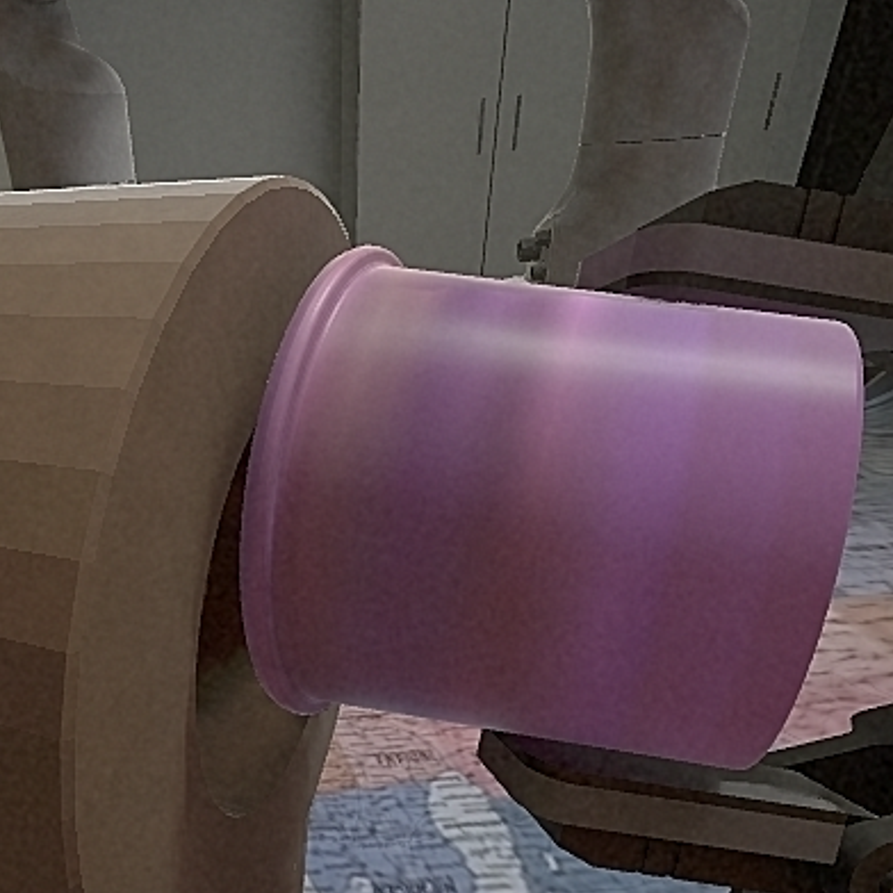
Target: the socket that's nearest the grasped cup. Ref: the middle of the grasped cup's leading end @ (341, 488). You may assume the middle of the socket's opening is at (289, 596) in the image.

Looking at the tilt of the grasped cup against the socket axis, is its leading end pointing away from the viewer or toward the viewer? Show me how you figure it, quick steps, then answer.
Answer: If it were straight, the grasped cup would be seen about 76° from end-on
It's seen about 71° from end-on
Its back end leans 76 - 71 = 5° toward the viewer, so its leading end points away from the viewer
=> away
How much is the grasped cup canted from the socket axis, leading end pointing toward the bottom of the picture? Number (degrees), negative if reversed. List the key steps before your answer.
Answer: Leading end at (341, 488)
50 mm back along its center line: (738, 546)
If it were straight, that would be at (734, 532)
The difference has a component of 15.0 px toward the bottom of the picture
At about 8.22 px/mm, that's 15.0 / 8.22 = 1.8 mm
Its back end leans asin(1.8 / 50) = 2° that way, so its leading end points toward the top of the picture
=> -2
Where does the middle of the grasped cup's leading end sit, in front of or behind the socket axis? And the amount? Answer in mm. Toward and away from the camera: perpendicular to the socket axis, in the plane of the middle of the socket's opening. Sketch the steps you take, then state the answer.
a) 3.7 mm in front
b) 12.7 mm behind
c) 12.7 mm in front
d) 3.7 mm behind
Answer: Leading end at (341, 488), socket at (289, 596)
Gap along the axis ≈ 6.7 mm
Pushed straight in, it lands at (298, 483)
Its miss has a component of 6.9 px toward the viewer
Scale that way ≈ 1.86 px/mm
Offset = 6.9 / 1.86 = 3.7 mm
=> a
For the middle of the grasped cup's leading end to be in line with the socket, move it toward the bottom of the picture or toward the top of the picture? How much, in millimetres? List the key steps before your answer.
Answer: Leading end at (341, 488), socket at (289, 596)
Gap along the axis ≈ 6.7 mm
Pushed straight in, it lands at (298, 483)
Its miss has a component of 112.7 px toward the top of the picture
Scale that way ≈ 6.36 px/mm
Offset = 112.7 / 6.36 = 17.7 mm
=> down, 17.7 mm
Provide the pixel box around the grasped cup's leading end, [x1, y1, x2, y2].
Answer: [237, 248, 406, 708]
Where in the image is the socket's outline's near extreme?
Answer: (202, 604)
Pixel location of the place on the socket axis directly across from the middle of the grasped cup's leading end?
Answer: (330, 603)
